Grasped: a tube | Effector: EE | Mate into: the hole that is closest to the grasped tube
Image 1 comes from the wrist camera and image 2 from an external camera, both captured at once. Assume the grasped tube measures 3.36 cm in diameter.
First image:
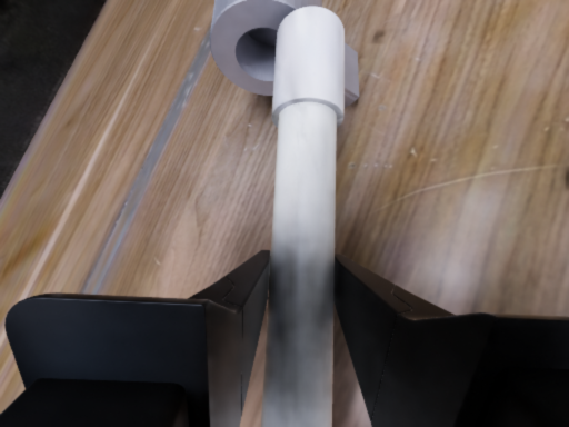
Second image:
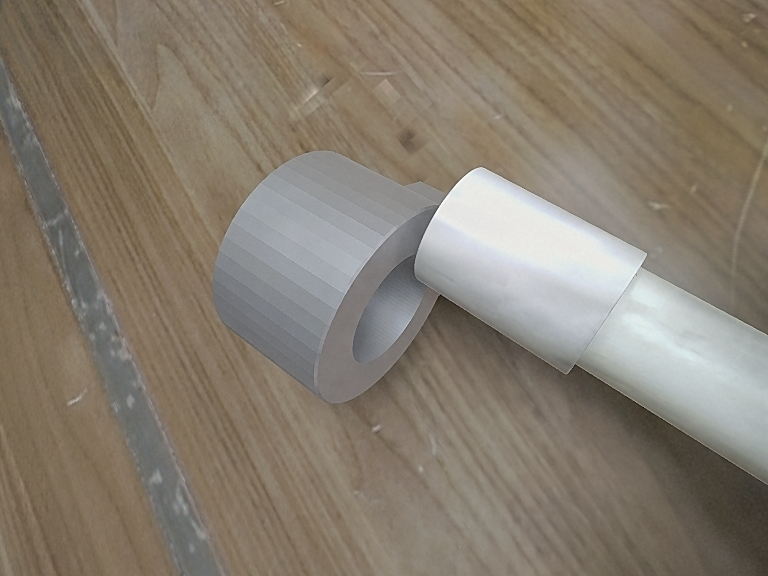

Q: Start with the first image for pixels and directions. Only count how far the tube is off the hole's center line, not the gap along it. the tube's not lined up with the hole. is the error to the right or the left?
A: to the right
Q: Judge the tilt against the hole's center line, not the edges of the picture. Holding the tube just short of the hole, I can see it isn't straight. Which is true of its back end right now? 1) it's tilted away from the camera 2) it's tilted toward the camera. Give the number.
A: 1
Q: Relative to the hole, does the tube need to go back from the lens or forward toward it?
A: Back from the lens, 15.8 mm.
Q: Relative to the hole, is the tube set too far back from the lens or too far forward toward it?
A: Too far forward toward the lens, 15.8 mm.
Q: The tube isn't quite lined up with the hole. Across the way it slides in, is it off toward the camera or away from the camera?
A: toward
